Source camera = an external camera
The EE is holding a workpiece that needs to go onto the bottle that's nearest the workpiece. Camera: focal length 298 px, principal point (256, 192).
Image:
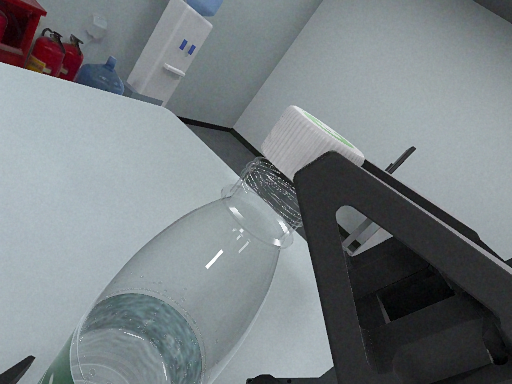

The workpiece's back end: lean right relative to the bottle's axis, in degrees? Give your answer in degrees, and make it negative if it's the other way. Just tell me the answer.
-3

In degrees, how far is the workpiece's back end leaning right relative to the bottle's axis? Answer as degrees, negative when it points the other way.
-3

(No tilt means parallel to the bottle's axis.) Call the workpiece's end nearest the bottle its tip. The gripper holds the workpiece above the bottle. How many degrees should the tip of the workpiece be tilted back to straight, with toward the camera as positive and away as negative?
+3°

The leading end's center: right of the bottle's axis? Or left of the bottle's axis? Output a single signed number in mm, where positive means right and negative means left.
+1

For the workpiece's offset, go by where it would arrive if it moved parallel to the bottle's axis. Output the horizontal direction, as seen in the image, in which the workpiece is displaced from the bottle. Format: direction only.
right
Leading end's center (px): (298, 170)
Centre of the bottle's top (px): (286, 180)
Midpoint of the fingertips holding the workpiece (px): (310, 151)
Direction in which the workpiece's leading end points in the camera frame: [-0.54, 0.76, 0.36]
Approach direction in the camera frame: [-0.60, 0.74, 0.32]
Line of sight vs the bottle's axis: 77°
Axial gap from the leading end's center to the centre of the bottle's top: 5 mm
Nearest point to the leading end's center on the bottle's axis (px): (296, 169)
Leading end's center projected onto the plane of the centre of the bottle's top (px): (289, 181)
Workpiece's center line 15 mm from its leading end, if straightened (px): (327, 136)
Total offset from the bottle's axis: 2 mm
